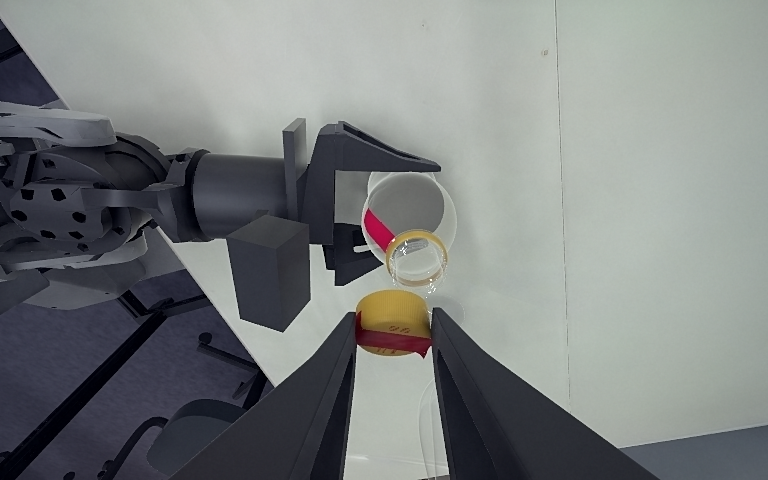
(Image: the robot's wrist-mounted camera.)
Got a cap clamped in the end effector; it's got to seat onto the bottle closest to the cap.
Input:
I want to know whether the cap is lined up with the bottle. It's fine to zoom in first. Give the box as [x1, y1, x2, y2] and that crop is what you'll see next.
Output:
[300, 220, 470, 390]
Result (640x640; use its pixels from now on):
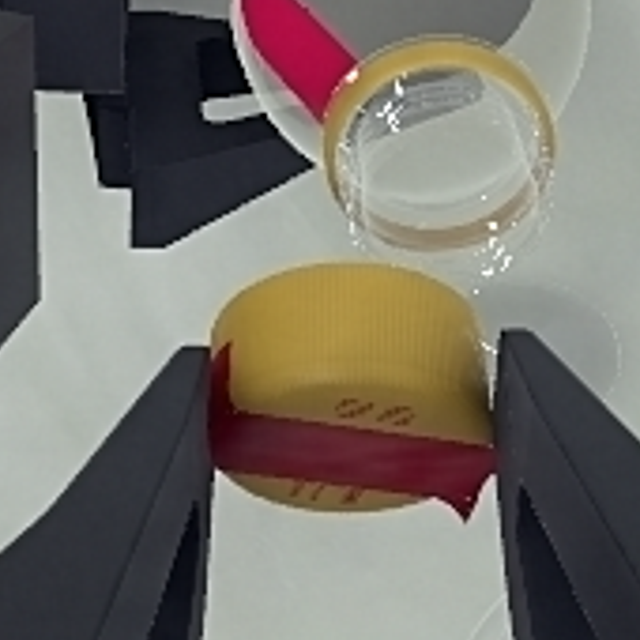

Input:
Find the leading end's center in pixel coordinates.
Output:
(346, 343)

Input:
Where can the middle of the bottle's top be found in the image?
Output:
(451, 210)

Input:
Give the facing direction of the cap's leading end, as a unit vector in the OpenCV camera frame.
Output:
[0.00, -0.69, 0.72]

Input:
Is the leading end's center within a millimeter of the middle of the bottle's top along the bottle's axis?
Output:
No

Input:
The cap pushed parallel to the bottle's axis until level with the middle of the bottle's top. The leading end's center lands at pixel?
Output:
(342, 235)

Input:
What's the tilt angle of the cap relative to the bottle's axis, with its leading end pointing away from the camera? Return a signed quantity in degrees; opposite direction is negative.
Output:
-16

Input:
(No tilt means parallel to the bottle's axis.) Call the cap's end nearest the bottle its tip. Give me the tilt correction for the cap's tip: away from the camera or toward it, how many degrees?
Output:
Away from the camera, 16°

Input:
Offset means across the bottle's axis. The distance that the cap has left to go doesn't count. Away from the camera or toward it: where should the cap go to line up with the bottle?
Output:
Toward it

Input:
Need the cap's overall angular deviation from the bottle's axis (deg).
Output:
16 degrees
